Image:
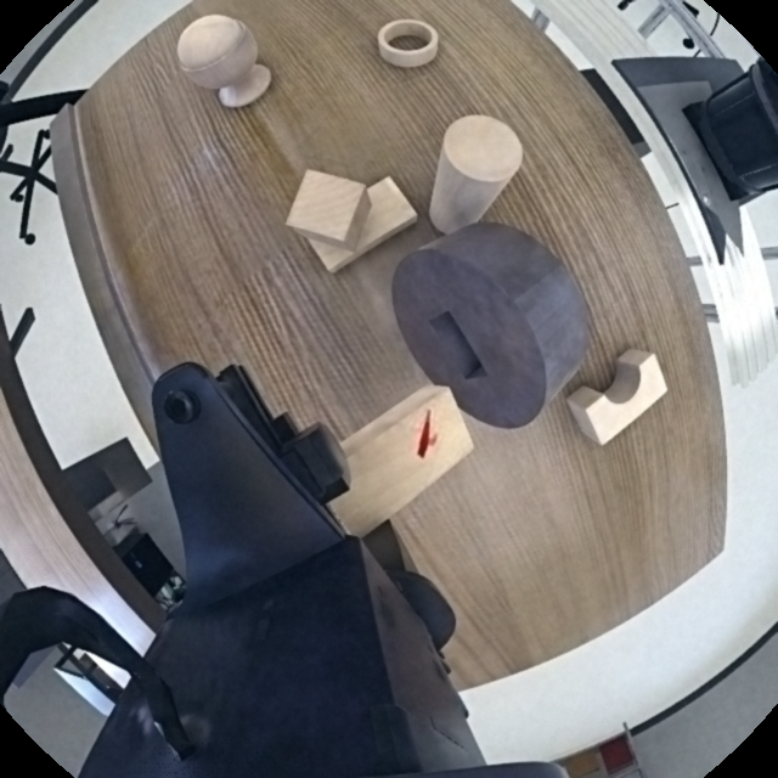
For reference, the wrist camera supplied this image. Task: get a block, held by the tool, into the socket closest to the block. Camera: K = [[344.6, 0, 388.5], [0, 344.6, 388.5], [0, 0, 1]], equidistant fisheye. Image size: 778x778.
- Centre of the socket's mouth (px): (457, 347)
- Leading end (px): (451, 415)
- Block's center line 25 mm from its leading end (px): (405, 451)
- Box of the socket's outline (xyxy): [428, 310, 488, 379]
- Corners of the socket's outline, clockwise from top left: (428, 320), (448, 310), (488, 375), (465, 379)
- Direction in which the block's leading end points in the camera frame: [0.77, -0.51, 0.38]
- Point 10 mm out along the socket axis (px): (442, 359)
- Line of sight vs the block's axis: 62°
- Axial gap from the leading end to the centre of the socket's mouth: 23.6 mm
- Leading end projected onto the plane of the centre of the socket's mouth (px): (489, 383)
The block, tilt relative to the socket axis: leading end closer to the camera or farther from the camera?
Farther
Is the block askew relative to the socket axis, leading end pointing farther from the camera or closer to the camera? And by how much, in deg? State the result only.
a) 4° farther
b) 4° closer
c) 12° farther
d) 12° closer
a
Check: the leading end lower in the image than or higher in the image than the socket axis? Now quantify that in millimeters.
20.9 mm lower
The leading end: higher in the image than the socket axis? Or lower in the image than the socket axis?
Lower
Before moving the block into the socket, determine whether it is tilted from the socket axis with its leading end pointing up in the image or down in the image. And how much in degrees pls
2° down
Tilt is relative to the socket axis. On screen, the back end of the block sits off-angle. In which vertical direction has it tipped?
Up
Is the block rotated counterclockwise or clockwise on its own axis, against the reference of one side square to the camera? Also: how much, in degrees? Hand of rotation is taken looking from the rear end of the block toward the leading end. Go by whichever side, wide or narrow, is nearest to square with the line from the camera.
29° clockwise
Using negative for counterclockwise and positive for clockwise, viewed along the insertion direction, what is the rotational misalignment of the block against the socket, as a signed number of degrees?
+10°
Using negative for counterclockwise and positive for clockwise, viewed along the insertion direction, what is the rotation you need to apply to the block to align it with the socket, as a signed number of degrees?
-10°
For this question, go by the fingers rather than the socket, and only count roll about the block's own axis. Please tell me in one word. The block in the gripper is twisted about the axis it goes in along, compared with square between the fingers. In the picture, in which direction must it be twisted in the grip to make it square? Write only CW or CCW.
CCW
